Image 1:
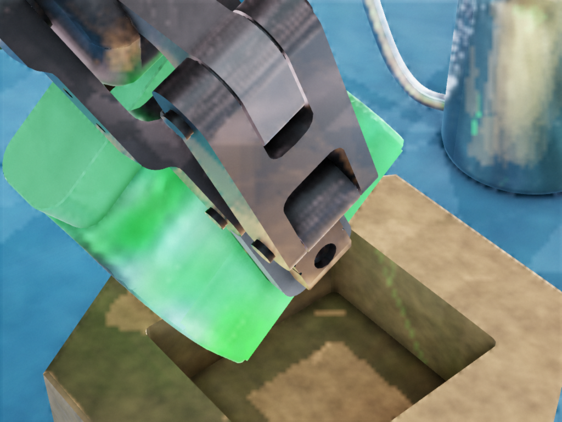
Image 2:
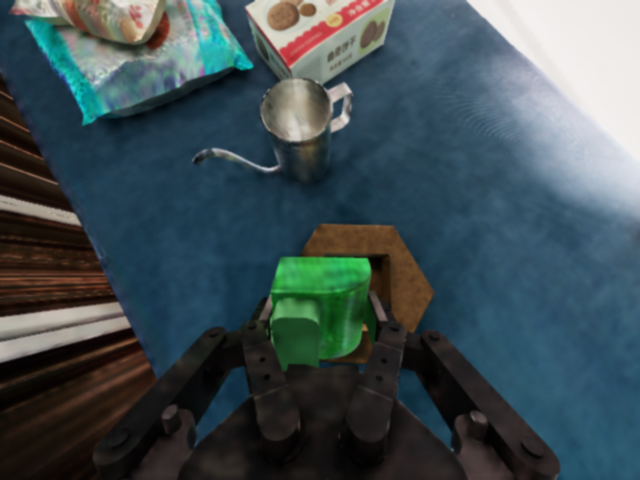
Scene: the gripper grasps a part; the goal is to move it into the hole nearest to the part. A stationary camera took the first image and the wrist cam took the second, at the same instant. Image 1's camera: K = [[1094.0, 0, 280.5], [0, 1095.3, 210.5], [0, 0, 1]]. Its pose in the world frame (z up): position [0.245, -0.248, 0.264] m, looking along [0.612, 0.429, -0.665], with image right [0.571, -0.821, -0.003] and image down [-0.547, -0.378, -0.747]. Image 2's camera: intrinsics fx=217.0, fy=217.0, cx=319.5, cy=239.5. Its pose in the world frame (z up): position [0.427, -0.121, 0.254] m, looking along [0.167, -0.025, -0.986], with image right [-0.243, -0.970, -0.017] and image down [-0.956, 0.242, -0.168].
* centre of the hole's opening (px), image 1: [320, 337]
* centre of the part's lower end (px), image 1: [245, 191]
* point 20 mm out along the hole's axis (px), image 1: [321, 282]
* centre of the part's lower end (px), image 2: [323, 292]
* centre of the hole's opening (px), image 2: [356, 290]
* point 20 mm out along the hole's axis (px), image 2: [359, 292]
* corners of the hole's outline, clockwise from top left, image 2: [322, 252], [389, 254], [391, 331], [320, 329]
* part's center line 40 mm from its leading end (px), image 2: [323, 337]
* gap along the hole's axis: 30.4 mm
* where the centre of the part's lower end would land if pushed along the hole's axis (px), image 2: [323, 289]
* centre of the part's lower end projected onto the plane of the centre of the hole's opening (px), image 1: [248, 274]
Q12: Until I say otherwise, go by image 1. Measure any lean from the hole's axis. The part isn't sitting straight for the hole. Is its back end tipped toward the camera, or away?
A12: Toward
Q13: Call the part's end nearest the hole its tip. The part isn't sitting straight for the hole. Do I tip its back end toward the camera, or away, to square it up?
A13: Away
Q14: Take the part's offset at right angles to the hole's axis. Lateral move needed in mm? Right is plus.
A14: 19.2 mm
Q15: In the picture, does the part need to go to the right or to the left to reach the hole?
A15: It needs to go to the right.
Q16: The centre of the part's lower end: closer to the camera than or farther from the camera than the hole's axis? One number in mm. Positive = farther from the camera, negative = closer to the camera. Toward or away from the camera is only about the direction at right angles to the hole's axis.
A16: 22.9
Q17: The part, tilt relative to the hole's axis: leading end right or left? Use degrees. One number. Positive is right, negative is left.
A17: 29
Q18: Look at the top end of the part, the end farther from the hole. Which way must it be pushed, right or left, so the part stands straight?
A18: Right
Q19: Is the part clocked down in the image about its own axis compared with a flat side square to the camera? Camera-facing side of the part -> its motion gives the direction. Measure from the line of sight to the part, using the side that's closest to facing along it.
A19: yes
